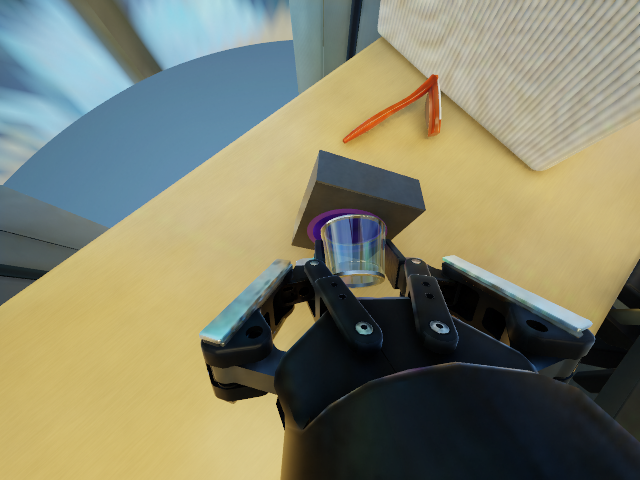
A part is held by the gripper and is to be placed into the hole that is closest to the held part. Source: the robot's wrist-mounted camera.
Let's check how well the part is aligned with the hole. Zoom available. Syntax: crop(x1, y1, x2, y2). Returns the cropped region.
crop(260, 160, 440, 340)
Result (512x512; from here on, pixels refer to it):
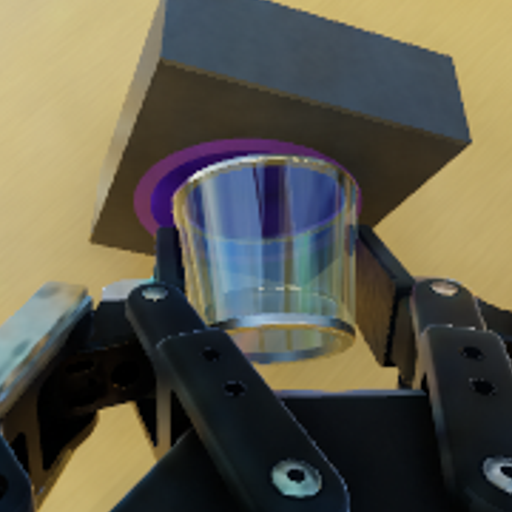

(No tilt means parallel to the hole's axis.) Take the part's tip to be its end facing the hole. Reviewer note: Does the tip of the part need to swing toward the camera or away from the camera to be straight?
The tip needs to swing 6° away from the camera.

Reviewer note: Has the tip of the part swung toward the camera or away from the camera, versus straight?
The tip has swung 6° toward the camera.

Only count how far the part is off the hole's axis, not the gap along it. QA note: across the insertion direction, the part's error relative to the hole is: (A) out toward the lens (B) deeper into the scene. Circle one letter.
A

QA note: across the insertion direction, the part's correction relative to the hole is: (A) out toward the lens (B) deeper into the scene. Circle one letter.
B

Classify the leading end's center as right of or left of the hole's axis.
Right

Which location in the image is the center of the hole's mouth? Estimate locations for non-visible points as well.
(245, 210)

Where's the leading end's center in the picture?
(262, 201)

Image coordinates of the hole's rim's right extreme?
(343, 210)

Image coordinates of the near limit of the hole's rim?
(244, 150)

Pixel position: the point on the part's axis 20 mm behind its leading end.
(268, 270)

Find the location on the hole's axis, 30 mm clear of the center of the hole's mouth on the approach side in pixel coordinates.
(244, 306)

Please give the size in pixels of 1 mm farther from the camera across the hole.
1.9

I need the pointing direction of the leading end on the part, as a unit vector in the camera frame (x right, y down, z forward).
[0.00, -0.90, 0.43]

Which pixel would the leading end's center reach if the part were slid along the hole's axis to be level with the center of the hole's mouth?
(262, 192)

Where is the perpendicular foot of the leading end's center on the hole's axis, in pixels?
(245, 219)
